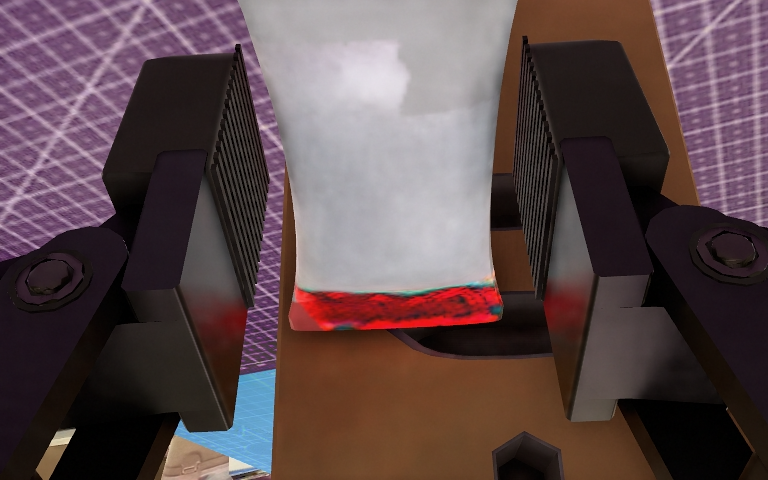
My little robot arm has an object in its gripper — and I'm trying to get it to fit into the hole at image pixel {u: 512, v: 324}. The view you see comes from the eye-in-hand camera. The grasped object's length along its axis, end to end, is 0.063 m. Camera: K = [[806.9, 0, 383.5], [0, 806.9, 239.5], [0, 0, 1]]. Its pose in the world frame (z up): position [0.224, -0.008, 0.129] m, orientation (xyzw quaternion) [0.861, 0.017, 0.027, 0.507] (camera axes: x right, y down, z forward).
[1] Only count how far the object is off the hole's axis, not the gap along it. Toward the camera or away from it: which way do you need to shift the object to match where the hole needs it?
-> Away
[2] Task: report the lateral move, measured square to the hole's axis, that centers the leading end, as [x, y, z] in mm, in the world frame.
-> [15.5, 1.3, -0.3]
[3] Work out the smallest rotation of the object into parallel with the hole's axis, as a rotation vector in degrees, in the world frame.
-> [10, 1, -1]
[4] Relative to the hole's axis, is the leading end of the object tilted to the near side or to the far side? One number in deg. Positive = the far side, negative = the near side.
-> -10
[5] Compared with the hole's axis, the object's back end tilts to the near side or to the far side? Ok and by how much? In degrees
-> Far side, 10°
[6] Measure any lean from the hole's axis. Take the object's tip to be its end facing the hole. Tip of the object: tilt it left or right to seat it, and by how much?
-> Left by 3°
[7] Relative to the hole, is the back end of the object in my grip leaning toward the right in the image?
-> No
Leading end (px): (396, 325)
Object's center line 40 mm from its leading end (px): (381, 87)
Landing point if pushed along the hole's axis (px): (396, 330)
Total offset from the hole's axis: 15.6 mm
